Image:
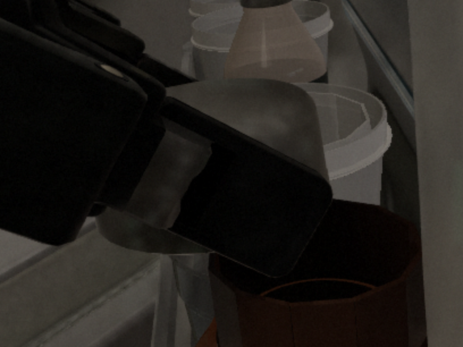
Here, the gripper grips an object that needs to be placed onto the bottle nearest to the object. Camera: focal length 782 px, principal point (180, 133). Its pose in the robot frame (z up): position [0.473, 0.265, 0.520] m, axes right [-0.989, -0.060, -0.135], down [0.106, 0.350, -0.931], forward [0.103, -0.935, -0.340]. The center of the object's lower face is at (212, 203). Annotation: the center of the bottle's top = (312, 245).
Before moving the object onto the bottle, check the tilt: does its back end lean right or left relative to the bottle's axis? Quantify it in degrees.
left, 1°
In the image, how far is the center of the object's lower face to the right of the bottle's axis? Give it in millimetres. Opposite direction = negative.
-21.4
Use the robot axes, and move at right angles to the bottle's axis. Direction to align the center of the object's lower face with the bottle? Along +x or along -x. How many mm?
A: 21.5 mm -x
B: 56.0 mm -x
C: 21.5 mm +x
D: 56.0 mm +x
A
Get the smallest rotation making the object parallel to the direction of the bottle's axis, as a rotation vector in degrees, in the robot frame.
[-4, -1, 0]
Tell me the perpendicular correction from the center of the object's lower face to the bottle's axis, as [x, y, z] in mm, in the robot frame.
[-21.5, 8.0, 0.0]
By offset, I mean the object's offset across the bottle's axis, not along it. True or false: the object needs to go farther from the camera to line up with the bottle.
False
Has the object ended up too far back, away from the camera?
Yes
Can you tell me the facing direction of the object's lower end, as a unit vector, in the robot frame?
[-0.02, 0.07, -1.00]
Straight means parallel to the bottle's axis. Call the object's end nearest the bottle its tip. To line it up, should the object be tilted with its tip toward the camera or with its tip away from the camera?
Tilt it 4° with its tip away from the camera.
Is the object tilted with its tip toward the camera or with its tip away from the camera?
It's tilted 4° with its tip toward the camera.
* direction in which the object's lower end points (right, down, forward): [0.15, 0.95, 0.28]
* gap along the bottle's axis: 8.9 mm
